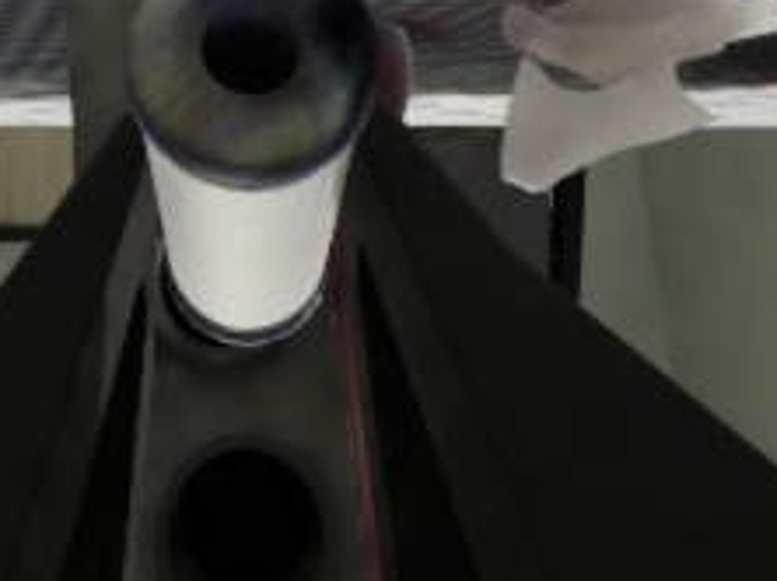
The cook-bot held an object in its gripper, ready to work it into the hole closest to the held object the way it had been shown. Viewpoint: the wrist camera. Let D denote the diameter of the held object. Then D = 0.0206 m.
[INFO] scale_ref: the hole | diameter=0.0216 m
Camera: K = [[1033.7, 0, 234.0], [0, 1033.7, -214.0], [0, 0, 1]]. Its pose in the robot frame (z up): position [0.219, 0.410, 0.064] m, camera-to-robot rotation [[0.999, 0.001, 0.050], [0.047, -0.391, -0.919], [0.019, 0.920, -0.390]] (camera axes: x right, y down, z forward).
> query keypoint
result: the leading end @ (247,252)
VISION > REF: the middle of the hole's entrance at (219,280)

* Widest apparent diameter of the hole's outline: 160 px
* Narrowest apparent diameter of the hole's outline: 143 px
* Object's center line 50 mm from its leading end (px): (249,92)
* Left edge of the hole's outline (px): (146,280)
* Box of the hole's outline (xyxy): [147, 203, 291, 362]
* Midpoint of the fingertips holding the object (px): (248,142)
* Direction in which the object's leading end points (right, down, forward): [0.00, 0.63, 0.78]
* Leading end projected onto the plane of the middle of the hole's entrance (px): (250,247)
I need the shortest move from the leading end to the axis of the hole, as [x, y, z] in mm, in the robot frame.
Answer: [-4.8, -0.3, 4.4]
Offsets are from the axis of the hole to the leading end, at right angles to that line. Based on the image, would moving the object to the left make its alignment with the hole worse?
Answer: No
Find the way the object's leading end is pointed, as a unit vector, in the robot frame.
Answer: [0.04, -0.96, 0.27]
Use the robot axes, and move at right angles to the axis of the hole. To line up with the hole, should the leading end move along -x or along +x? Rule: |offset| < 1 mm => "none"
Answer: -x
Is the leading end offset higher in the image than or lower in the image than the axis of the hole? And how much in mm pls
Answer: Higher, 4.5 mm
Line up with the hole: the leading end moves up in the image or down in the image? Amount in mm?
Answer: Down, 4.5 mm
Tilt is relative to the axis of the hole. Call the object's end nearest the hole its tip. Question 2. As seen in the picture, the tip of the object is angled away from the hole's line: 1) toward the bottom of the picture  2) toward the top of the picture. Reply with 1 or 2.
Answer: 1
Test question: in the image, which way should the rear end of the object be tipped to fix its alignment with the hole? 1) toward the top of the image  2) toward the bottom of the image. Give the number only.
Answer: 2
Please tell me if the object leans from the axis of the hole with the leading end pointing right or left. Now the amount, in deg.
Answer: Left, 1°
